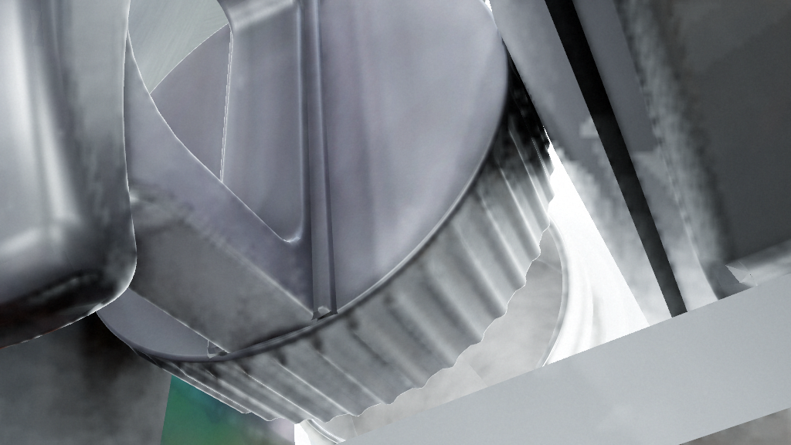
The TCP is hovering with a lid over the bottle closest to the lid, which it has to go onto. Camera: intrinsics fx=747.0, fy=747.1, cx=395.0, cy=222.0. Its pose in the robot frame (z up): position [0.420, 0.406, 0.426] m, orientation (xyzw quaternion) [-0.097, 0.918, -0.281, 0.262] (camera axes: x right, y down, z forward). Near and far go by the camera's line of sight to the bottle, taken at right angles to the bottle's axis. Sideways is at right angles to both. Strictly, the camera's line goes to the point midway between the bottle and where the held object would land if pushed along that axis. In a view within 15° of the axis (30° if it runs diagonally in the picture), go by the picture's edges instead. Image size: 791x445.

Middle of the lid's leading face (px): (348,219)
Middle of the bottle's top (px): (413,300)
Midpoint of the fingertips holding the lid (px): (324,159)
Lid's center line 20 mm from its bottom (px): (282,143)
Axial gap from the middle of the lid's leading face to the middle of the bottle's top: 2.2 cm
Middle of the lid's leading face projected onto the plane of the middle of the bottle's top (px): (404,287)
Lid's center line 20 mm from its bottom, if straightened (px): (282,140)
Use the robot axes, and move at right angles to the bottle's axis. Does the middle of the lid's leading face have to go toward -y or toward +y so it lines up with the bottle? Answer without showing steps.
+y
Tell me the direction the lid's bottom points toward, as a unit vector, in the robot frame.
[0.01, -0.03, -1.00]
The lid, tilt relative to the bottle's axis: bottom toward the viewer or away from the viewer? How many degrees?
2° away
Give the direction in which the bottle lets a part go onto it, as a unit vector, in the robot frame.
[0.00, 0.00, -1.00]
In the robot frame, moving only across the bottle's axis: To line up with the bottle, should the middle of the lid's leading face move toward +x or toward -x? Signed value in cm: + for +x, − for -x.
-0.3
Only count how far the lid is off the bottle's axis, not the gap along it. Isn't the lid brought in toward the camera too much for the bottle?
No
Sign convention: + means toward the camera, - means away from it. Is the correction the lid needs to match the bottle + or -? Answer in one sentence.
The correction is +.
